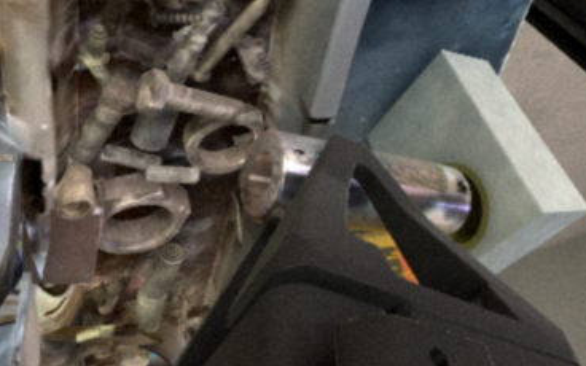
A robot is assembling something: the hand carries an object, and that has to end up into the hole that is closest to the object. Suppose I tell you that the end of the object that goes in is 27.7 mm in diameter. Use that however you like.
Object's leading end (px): (445, 200)
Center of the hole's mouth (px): (452, 207)
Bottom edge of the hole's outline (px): (455, 245)
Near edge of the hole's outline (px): (482, 206)
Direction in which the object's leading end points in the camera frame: [0.78, 0.24, 0.58]
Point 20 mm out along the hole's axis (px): (418, 208)
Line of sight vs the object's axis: 41.5 degrees
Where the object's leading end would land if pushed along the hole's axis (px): (461, 200)
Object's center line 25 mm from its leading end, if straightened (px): (398, 202)
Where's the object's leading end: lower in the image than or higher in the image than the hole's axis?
Higher
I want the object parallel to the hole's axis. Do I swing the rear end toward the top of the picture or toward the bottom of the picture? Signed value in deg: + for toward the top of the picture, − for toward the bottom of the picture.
-5.7
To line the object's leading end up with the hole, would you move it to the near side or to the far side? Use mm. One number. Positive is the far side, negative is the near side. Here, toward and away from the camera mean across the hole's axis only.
5.0
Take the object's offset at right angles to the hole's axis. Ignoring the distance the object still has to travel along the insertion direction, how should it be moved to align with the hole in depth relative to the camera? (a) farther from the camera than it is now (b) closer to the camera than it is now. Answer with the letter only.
a
